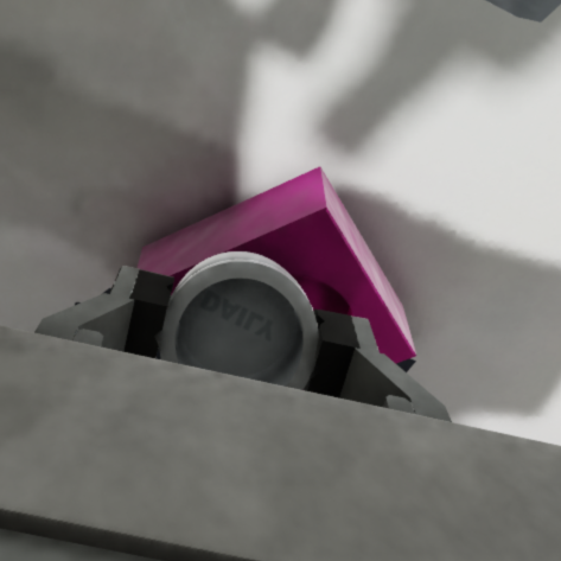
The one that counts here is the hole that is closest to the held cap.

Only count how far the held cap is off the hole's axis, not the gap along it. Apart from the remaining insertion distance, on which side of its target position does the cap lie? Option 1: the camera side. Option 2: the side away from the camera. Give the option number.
1
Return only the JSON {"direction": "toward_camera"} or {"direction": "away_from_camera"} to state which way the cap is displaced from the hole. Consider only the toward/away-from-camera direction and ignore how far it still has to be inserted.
{"direction": "toward_camera"}
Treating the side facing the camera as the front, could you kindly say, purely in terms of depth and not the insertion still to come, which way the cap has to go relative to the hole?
Toward the back
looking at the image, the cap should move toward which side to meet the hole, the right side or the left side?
the right side
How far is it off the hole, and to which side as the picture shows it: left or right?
14.3 mm to the left
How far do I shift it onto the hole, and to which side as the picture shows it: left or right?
14.3 mm to the right
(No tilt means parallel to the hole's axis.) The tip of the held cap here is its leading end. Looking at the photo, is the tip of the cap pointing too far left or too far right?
It's pointing too far left.
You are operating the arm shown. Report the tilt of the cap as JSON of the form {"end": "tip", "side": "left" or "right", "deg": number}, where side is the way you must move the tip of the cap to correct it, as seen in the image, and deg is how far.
{"end": "tip", "side": "right", "deg": 4}
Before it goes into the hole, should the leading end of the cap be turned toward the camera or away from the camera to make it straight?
toward
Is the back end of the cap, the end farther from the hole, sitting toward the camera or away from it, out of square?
Toward the camera
